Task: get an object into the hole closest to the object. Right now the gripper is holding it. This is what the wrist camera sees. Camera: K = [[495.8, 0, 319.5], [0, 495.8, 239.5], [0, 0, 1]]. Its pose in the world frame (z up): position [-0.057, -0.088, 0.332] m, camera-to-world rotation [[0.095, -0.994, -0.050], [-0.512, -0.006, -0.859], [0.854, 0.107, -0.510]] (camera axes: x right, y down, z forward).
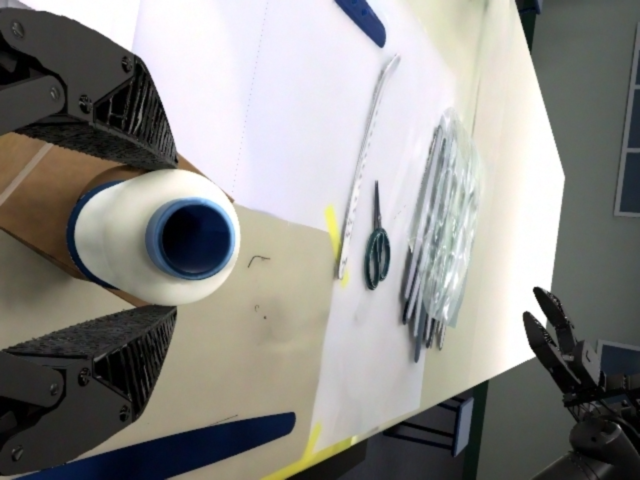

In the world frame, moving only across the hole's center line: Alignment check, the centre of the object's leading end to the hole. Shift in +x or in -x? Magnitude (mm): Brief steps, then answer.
Move right ≈ 8.2 mm, along [0.20, -0.86, 0.47]
Move down in the image ≈ -3.1 mm, along [-0.97, -0.25, -0.04]
x: 8.2 × 0.2 + -3.1 × -0.97 = 4.6 mm
=> +x, 4.6 mm
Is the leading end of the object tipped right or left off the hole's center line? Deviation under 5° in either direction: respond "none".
none
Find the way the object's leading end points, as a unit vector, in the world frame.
[-0.08, -0.45, -0.89]
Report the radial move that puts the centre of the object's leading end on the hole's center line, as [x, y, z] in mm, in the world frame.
[4.6, -6.3, 4.0]
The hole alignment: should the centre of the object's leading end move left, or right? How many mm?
right, 8.2 mm
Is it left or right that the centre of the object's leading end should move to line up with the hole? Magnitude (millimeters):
right, 8.2 mm
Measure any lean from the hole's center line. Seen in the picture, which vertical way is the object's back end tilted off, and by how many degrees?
Up, 13°
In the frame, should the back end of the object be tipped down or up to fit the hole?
down
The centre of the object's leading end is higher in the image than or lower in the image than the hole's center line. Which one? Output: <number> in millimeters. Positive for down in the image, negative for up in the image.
3.1
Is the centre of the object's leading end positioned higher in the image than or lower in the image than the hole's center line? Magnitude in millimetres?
lower, 3.1 mm
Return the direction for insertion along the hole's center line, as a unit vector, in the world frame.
[0.16, -0.45, -0.88]
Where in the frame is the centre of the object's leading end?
(126, 235)
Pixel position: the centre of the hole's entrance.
(133, 218)
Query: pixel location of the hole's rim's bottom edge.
(139, 268)
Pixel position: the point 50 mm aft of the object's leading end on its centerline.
(150, 235)
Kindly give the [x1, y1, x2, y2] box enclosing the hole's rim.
[74, 164, 186, 269]
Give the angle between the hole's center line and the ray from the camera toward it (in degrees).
16°
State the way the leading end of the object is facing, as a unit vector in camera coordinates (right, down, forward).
[-0.54, -0.01, 0.84]
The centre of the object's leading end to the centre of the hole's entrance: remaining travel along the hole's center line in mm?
23.9 mm
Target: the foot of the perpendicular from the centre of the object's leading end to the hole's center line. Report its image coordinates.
(142, 227)
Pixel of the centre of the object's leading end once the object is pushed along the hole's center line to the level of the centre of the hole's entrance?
(119, 225)
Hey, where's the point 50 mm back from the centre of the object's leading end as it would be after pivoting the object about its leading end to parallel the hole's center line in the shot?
(147, 262)
